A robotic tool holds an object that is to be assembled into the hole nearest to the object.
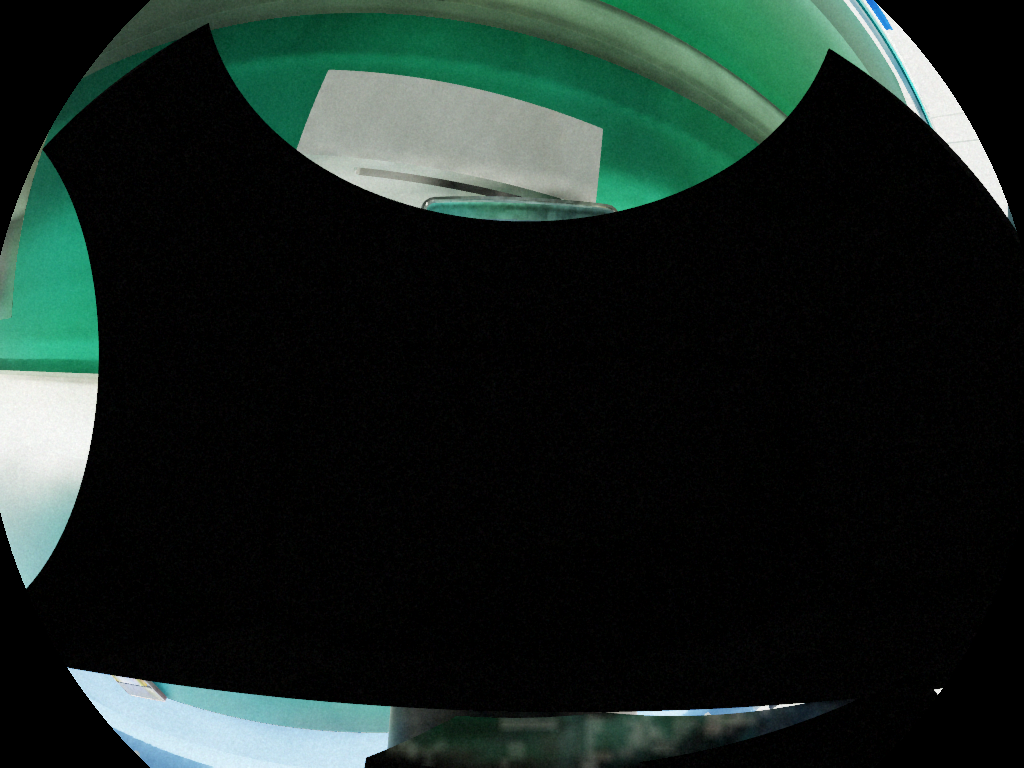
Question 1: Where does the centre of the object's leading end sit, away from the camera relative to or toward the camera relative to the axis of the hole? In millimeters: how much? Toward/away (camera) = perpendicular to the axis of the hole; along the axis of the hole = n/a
9 mm toward
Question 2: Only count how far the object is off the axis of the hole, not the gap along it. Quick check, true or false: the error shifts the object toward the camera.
True
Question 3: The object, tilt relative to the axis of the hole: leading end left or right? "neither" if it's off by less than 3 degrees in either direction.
left
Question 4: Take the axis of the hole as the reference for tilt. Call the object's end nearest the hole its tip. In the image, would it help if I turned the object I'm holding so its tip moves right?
Yes
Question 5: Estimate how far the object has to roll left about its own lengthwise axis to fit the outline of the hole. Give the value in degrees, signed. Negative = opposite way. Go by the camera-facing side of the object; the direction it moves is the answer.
-16
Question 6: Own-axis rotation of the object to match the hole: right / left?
right
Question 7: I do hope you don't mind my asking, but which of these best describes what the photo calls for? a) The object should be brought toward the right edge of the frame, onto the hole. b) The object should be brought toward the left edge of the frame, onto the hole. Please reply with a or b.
b
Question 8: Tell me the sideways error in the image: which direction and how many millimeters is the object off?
Right, 31 mm
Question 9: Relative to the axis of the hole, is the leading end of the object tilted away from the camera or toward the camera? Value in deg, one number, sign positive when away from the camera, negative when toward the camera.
0
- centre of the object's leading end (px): [521, 199]
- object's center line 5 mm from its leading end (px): [521, 210]
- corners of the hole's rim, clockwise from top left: [353, 166], [539, 201], [533, 207], [355, 174]
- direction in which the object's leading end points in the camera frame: [0.04, -0.99, -0.13]
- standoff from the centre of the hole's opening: 5 mm
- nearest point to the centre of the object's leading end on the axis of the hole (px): [444, 195]
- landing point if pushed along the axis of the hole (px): [523, 188]
